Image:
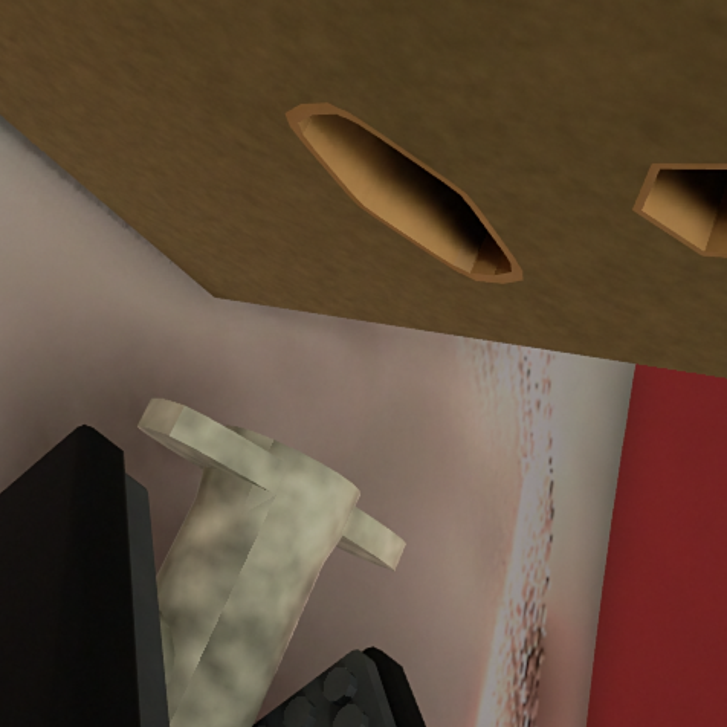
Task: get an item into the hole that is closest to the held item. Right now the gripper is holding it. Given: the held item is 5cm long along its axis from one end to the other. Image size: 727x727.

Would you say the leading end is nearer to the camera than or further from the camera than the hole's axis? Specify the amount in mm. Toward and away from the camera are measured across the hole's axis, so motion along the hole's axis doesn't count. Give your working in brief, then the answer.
Leading end at (291, 460), hole at (409, 200)
Gap along the axis ≈ 35.2 mm
Pushed straight in, it lands at (420, 175)
Its miss has a component of 27.2 px nearer to the camera
Scale that way ≈ 3.93 px/mm
Offset = 27.2 / 3.93 = 6.9 mm
Answer: 6.9 mm nearer

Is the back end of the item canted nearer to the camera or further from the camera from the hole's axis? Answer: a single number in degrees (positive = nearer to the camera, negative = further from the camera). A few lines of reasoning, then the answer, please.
If it were straight, the item would be seen about 80° from end-on
It's seen about 82° from end-on
Its back end leans 82 - 80 = 2° further from the camera, so its leading end points nearer to the camera
Answer: -2

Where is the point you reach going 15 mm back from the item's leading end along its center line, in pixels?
(224, 604)

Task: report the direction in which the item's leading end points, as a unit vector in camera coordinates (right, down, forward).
[0.44, -0.84, 0.32]

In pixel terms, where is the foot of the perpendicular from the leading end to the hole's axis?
(286, 470)
